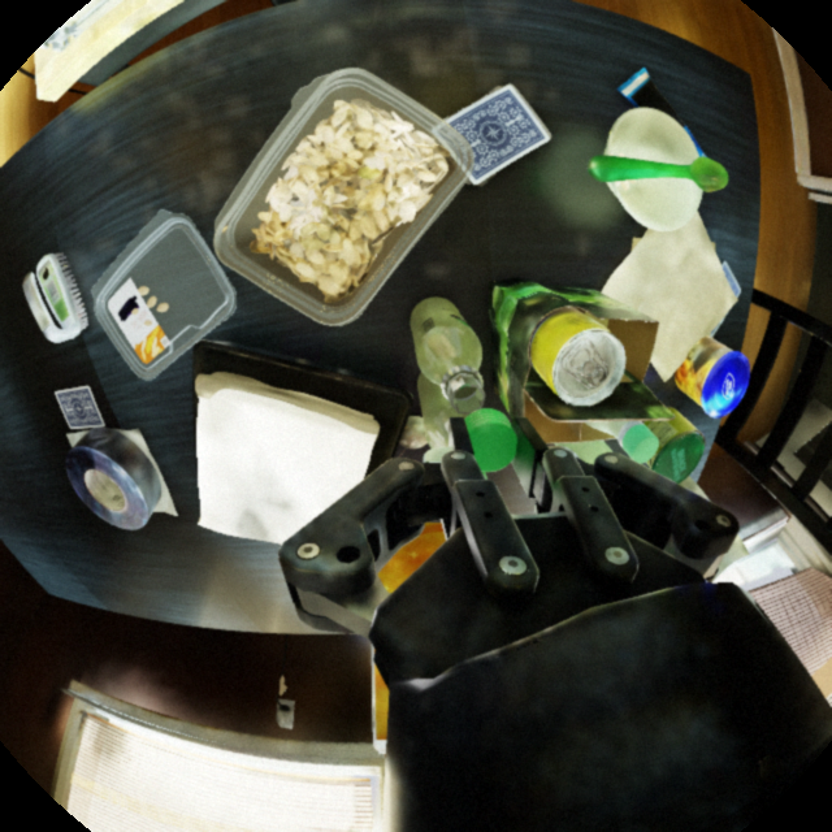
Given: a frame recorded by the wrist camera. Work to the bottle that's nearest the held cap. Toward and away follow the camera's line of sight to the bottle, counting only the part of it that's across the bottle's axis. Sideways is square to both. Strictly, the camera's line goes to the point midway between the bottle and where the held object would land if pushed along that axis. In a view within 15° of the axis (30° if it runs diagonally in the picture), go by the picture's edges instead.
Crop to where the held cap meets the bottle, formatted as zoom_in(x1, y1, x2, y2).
zoom_in(430, 360, 560, 490)
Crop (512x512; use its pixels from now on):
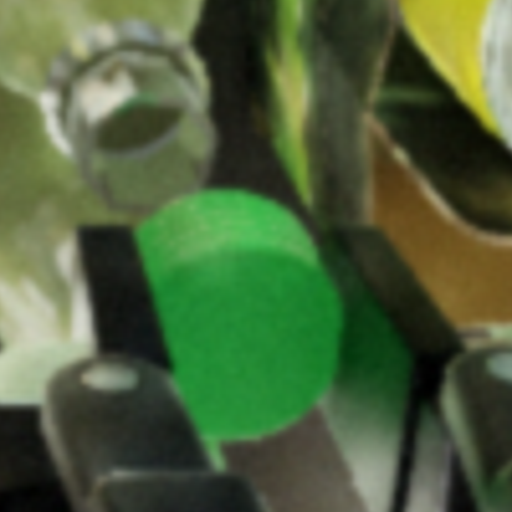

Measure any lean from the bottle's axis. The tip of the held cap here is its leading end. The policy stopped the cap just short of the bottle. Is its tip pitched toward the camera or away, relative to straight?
Its tip is pitched away from the camera.

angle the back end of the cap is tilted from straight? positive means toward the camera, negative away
+9°

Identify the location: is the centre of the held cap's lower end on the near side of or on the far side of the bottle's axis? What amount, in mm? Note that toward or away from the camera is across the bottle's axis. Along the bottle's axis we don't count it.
0 mm

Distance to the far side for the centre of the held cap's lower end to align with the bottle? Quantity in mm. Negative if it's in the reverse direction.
0
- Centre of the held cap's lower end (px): (214, 281)
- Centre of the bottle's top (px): (149, 155)
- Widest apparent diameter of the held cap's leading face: 204 px
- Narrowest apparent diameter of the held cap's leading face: 180 px
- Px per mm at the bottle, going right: 6.9
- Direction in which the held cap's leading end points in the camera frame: [0.00, -0.39, 0.92]
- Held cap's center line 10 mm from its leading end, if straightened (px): (233, 327)
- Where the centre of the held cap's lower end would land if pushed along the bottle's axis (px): (159, 151)
